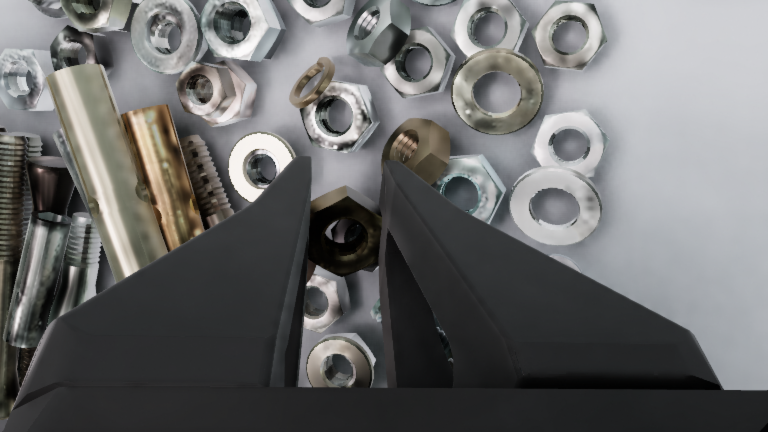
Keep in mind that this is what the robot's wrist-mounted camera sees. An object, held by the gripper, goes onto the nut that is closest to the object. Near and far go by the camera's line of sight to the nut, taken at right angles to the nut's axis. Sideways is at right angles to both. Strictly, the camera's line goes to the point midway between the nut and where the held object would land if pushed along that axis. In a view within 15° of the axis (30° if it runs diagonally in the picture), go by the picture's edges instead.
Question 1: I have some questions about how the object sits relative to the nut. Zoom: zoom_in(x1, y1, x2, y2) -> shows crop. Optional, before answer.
zoom_in(270, 150, 450, 330)
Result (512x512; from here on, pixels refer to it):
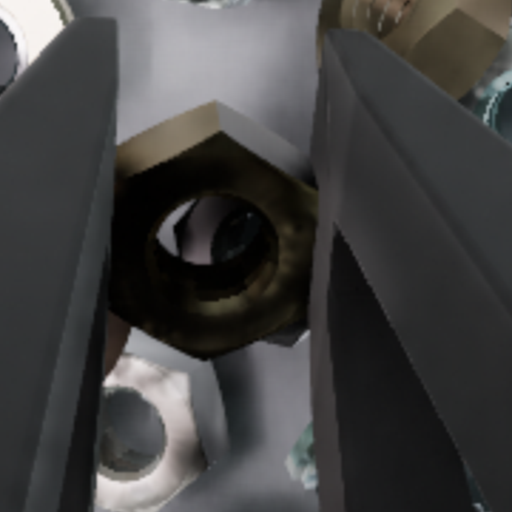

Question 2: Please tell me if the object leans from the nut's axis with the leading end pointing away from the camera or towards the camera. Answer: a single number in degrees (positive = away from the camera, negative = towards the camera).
13.7

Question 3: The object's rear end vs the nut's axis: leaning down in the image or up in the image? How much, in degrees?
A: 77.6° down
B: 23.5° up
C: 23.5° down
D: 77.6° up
C

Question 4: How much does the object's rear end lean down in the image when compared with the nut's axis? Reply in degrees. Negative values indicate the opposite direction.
23.5

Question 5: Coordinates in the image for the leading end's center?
(206, 210)

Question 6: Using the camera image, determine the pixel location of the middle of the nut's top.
(260, 256)

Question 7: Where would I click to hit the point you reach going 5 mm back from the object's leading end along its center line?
(210, 240)

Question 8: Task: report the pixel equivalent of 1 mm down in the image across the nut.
13.7

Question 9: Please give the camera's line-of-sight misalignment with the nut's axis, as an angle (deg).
21.9°

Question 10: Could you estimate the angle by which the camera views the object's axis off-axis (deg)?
24.1°

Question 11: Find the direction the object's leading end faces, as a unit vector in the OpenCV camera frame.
[-0.11, -0.39, 0.91]

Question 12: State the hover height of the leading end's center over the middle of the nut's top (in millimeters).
6 mm

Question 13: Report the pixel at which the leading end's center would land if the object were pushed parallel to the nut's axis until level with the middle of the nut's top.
(235, 196)
